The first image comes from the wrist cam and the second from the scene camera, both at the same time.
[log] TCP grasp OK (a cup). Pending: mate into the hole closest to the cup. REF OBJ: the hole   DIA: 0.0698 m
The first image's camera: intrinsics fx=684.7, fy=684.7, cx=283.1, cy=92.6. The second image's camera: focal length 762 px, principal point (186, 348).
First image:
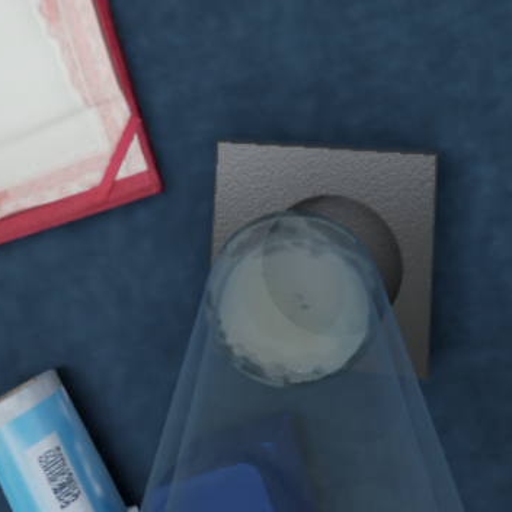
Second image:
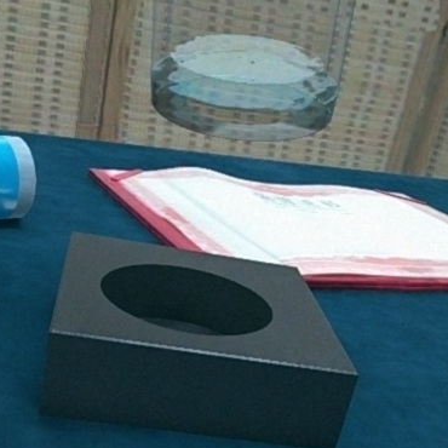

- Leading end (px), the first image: (293, 292)
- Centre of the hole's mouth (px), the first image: (330, 265)
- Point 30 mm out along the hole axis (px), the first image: (321, 280)
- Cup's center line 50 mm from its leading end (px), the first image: (296, 356)
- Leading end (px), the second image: (241, 105)
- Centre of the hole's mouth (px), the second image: (187, 296)
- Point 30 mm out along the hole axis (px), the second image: (202, 225)
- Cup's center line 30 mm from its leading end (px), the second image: (251, 19)
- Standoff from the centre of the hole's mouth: 7.51 cm
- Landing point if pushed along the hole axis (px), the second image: (201, 294)
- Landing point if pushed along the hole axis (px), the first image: (321, 252)
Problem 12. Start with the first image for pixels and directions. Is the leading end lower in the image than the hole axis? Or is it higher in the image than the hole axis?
Higher
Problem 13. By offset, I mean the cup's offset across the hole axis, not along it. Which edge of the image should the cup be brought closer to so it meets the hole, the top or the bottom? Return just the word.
bottom
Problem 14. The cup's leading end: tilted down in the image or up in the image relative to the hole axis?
Up
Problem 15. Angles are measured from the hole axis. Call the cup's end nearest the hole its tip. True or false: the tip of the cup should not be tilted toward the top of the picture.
True
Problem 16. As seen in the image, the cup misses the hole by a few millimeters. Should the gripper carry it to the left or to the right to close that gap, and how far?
To the right, 4.4 mm
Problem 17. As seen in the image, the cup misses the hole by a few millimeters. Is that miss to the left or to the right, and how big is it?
To the left, 4.4 mm
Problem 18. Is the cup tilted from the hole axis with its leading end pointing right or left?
Left
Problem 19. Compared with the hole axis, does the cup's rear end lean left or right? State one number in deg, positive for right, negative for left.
12
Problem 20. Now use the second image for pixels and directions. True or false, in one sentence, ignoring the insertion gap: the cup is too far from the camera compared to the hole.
True, it is too far from the camera.
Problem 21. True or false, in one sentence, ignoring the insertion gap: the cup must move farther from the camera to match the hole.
False, it must not move farther from the camera.
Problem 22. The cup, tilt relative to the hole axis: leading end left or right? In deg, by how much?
Right, 5°
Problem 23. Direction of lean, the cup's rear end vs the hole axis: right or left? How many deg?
Left, 5°
